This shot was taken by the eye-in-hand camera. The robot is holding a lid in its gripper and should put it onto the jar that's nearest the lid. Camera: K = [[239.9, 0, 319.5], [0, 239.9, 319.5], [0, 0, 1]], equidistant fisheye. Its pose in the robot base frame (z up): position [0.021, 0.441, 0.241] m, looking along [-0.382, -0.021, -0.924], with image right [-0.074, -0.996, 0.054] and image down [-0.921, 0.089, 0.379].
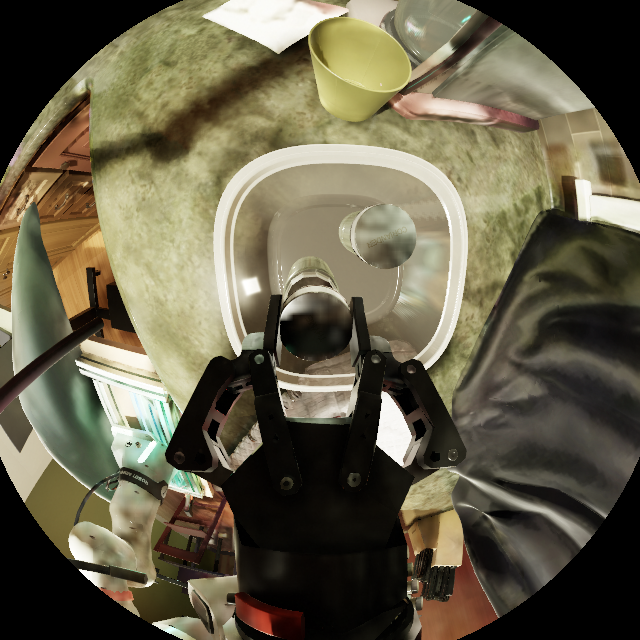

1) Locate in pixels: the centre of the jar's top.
[311, 301]
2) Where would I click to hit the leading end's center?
[315, 319]
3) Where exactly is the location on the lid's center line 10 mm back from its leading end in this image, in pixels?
[315, 326]
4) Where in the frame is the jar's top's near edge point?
[309, 274]
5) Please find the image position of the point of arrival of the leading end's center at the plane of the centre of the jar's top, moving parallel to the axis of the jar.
[314, 310]
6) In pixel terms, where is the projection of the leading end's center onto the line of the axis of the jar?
[312, 310]
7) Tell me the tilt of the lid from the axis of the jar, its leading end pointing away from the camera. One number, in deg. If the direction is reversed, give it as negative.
1.6
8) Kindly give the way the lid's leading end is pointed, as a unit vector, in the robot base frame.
[-0.03, -0.02, -1.00]
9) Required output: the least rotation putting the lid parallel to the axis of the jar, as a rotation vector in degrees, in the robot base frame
[1, -2, 0]
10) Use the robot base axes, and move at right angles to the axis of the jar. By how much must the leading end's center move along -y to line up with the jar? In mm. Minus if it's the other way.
-1
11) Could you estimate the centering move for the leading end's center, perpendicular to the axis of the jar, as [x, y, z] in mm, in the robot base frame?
[6.6, 1.3, 0.0]
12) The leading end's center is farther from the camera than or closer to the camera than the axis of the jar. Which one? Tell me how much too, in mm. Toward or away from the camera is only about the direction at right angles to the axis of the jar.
7 mm farther
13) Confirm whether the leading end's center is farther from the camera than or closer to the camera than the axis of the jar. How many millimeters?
7 mm farther
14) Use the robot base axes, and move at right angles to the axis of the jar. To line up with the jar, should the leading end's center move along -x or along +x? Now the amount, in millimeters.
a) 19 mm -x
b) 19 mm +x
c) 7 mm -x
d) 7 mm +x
d
